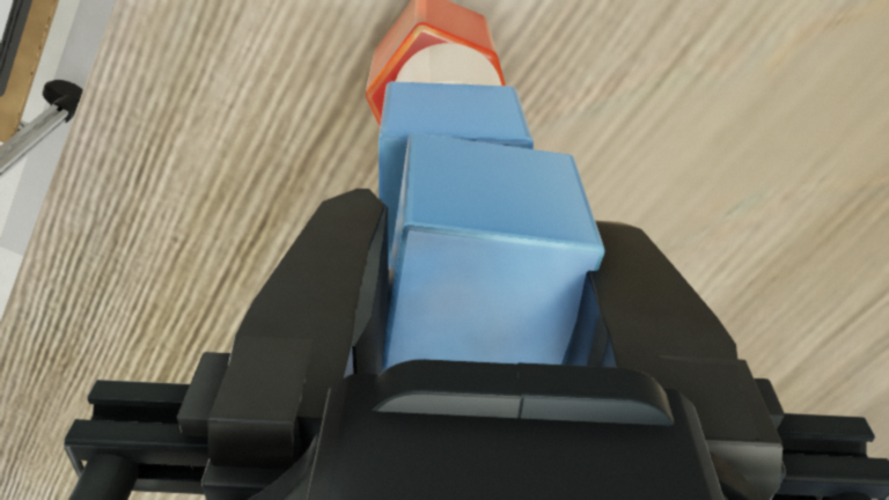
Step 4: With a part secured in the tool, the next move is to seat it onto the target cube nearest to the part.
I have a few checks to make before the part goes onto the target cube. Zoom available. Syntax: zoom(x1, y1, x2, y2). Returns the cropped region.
zoom(280, 10, 620, 350)
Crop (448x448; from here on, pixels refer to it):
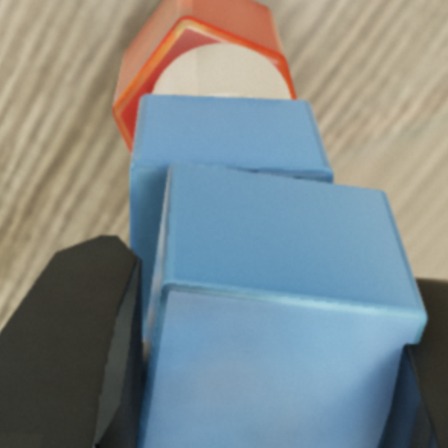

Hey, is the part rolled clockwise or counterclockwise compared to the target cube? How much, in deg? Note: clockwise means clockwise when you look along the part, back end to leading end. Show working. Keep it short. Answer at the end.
Across its leading end, its midline runs from [155, 254] to [362, 282]
Matched to the target cube, that would run from [155, 264] to [365, 272]
So it's rolled about 6° clockwise
So: 6° clockwise

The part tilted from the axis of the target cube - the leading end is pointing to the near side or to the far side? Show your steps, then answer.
Leading end at [260, 268]
20 mm back along its center line: [268, 356]
If it were straight, that would be at [270, 347]
The difference has a component of 8.3 px to the far side
At about 6.66 px/mm, that's 8.3 / 6.66 = 1.2 mm
Its back end leans asin(1.2 / 20) = 3° that way, so its leading end points to the near side
So: near side

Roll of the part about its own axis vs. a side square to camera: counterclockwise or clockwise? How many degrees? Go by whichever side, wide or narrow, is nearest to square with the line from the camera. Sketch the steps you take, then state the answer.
Across its leading end, its midline runs from [155, 254] to [362, 282]
Square to the camera, that would run from [156, 278] to [366, 258]
So it's rolled about 15° clockwise
So: 15° clockwise

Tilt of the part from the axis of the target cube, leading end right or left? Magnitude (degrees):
1° right

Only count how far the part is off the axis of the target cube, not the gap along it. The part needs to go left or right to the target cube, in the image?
Left

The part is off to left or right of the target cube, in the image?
Right

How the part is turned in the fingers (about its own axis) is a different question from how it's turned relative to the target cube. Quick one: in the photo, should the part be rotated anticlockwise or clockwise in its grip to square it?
It should be rotated anticlockwise in its grip.

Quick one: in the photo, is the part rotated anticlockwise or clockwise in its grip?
It's rotated clockwise in its grip.
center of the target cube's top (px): [227, 260]
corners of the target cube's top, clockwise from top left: [128, 162], [336, 169], [314, 347], [128, 342]
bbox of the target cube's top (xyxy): [128, 162, 336, 347]
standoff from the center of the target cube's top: 3.7 mm
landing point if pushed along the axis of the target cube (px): [258, 255]
